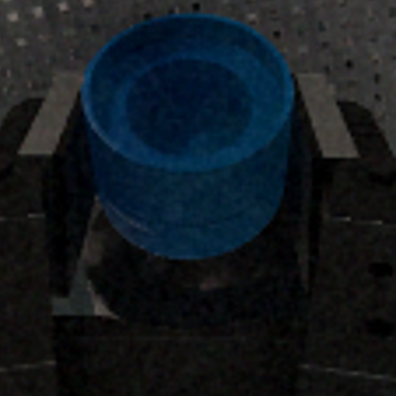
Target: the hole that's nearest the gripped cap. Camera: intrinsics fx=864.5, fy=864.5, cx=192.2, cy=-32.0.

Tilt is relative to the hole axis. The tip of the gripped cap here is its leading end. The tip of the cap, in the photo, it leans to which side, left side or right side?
left

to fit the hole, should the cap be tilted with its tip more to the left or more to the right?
right

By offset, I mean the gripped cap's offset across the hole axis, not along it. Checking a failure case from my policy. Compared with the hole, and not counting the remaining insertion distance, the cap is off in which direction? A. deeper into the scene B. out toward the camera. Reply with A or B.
B

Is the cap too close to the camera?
Yes.

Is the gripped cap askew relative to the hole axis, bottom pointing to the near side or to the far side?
far side

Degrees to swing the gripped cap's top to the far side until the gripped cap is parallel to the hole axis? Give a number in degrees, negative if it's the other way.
19
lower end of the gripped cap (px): (191, 180)
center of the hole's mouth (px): (232, 222)
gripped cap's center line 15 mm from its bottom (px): (189, 123)
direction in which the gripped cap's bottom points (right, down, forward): [0.02, 0.77, 0.63]
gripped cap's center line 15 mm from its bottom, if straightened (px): (177, 106)
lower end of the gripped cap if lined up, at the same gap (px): (221, 162)
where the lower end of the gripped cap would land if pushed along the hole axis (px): (204, 241)
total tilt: 20 deg
